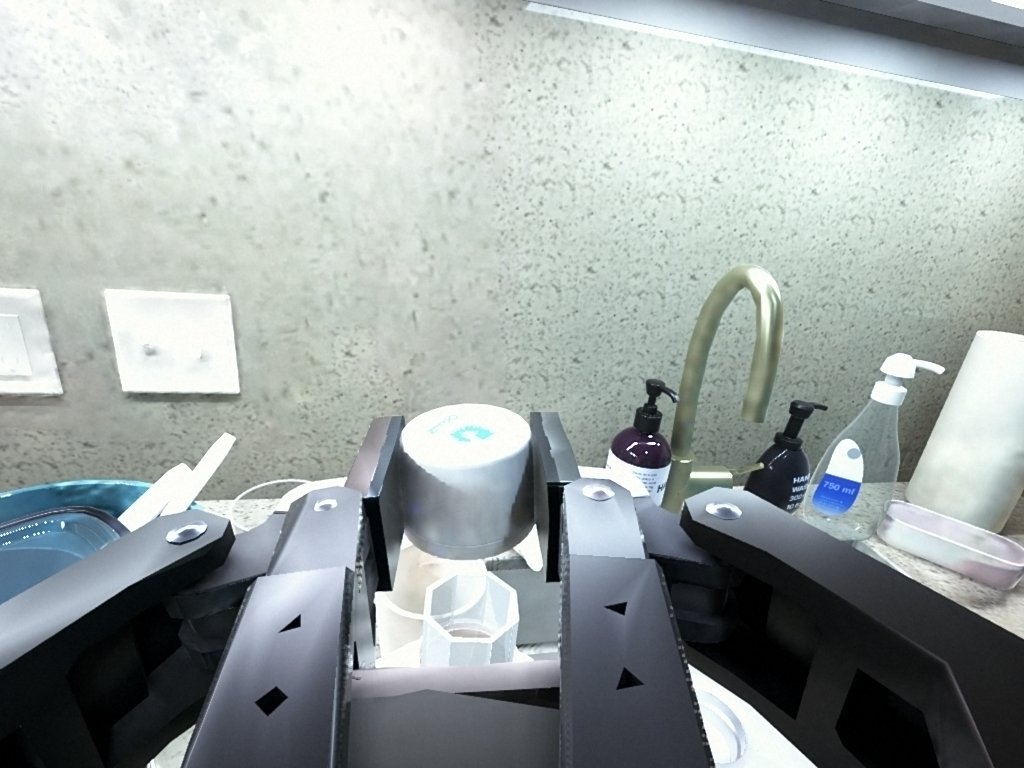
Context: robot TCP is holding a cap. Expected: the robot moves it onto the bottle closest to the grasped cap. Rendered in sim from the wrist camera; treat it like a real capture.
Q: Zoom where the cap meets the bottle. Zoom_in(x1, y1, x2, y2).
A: zoom_in(320, 390, 680, 750)
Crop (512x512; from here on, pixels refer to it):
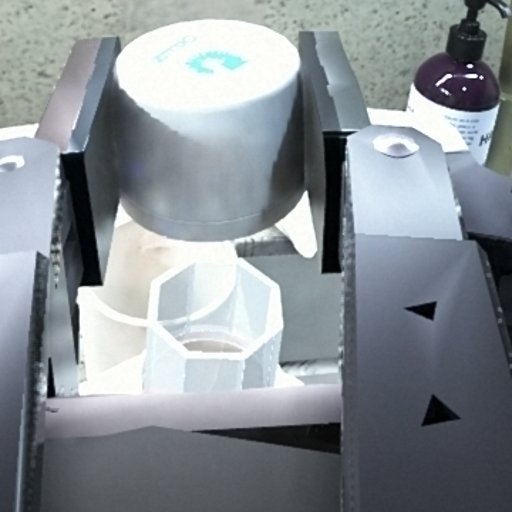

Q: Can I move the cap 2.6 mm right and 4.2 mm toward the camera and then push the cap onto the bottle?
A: No. That move goes the wrong way. Tilt the cap's tail end 6° right, pivoting on its bottom. Move the cap 2.6 mm right and 4.2 mm away from the camera. Then slide it straight on.
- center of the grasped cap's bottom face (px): (213, 177)
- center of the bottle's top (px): (216, 304)
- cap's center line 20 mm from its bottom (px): (208, 75)
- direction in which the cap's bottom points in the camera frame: [0.01, 0.92, 0.39]
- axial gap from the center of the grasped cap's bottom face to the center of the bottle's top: 32.3 mm
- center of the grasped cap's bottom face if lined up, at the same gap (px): (229, 163)
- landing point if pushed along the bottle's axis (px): (200, 320)
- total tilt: 7°
